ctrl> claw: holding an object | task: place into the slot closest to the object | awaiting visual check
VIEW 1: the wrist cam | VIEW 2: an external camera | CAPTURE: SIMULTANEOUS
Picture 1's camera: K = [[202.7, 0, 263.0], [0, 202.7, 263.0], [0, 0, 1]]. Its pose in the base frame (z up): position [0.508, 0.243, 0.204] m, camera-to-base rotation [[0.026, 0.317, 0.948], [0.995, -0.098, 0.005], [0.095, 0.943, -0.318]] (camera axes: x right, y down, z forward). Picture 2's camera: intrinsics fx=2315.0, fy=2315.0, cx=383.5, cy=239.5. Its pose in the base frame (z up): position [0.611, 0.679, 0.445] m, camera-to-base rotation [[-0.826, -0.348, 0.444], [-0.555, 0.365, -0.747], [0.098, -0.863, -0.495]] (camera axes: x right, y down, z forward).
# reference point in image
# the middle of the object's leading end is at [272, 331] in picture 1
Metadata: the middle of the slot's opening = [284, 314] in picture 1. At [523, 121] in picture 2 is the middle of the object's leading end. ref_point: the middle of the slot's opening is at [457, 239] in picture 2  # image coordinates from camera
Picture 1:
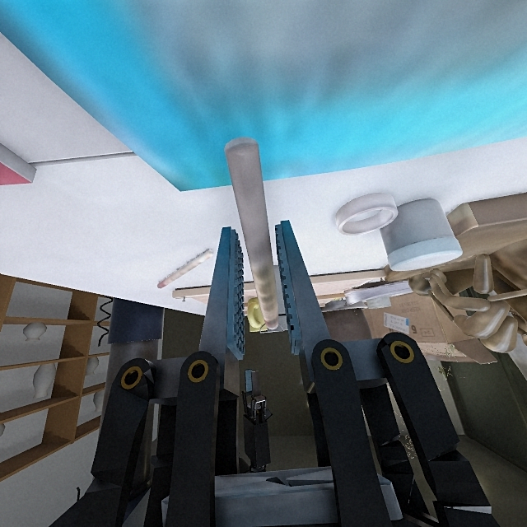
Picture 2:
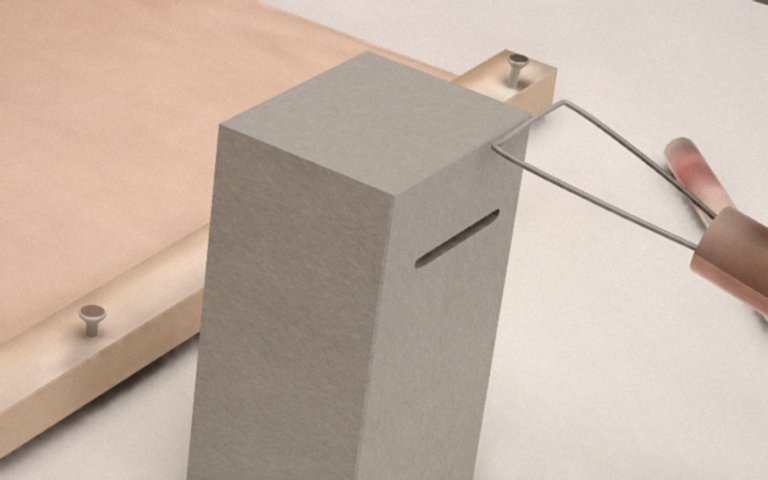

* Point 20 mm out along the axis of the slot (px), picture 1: [285, 313]
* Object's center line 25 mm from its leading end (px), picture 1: [271, 327]
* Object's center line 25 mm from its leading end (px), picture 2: [612, 174]
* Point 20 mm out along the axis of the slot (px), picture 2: [531, 269]
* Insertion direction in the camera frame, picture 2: [-0.83, -0.35, 0.44]
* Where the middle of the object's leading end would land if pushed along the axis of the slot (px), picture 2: [518, 119]
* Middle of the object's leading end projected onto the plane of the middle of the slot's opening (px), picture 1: [272, 331]
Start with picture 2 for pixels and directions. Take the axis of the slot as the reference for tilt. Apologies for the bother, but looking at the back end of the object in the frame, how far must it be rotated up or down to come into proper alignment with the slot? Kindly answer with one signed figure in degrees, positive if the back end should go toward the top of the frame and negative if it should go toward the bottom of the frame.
+9°
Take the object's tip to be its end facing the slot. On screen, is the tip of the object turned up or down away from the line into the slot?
up
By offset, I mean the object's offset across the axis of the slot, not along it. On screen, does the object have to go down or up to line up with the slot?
Down
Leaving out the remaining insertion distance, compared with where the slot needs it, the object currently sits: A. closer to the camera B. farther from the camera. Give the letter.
B
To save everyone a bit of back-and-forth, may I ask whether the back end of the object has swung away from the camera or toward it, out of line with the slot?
Away
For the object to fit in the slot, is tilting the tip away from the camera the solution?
Yes
